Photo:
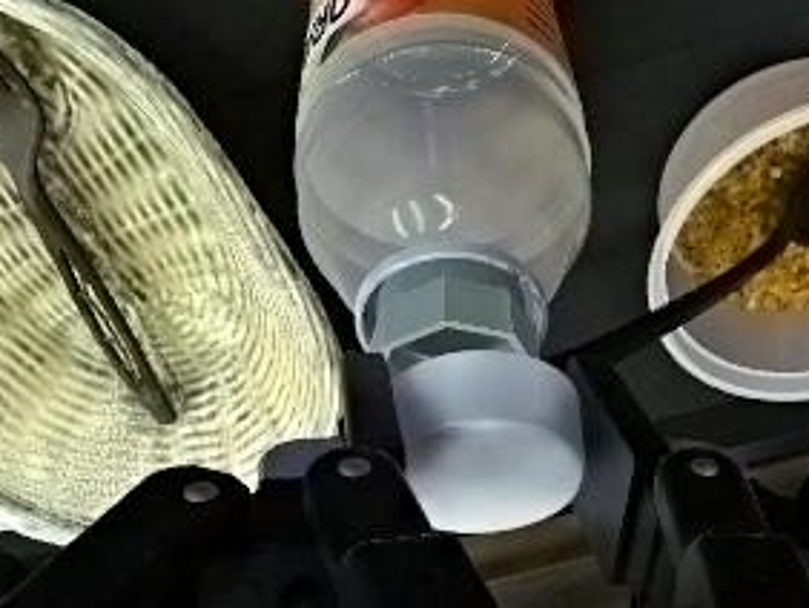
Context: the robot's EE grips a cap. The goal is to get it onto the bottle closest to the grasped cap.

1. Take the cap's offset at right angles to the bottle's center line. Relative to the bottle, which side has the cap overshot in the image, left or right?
Right
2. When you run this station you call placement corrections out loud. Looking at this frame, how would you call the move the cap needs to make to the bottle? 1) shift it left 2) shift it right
1
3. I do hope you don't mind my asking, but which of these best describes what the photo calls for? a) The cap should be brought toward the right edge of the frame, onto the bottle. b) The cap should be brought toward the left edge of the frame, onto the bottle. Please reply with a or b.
b
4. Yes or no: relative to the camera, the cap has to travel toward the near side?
Yes
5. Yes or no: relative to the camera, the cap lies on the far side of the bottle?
Yes
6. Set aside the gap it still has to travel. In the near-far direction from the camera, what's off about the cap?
It's too far from the camera.
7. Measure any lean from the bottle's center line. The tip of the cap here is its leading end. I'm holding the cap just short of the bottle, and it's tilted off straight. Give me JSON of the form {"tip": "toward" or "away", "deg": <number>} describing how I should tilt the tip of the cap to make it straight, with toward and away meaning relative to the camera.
{"tip": "away", "deg": 6}
